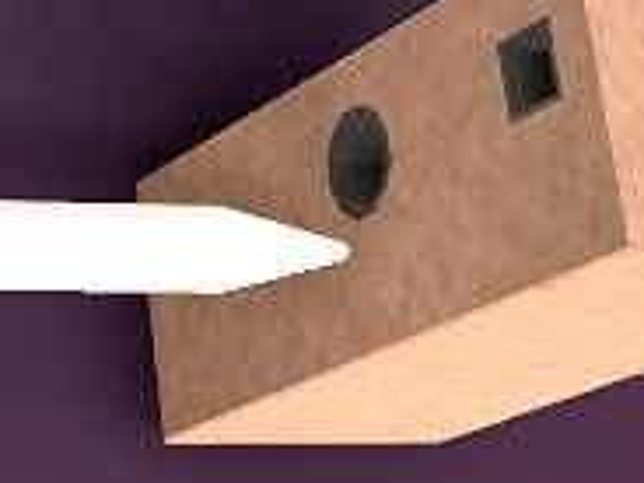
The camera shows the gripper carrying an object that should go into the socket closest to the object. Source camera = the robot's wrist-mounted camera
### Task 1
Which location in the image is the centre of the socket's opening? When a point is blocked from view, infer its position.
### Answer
x=358, y=161

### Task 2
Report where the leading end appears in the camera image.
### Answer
x=347, y=251

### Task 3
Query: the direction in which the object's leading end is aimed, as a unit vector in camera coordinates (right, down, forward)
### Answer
[0.90, 0.07, 0.42]

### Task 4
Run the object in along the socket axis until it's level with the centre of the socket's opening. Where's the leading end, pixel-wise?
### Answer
x=359, y=251

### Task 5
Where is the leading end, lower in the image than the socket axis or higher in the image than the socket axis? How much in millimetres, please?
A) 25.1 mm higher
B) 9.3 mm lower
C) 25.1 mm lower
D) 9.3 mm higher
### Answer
B

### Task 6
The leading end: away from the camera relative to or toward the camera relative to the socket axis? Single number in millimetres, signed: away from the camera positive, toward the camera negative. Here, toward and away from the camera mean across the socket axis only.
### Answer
-0.6
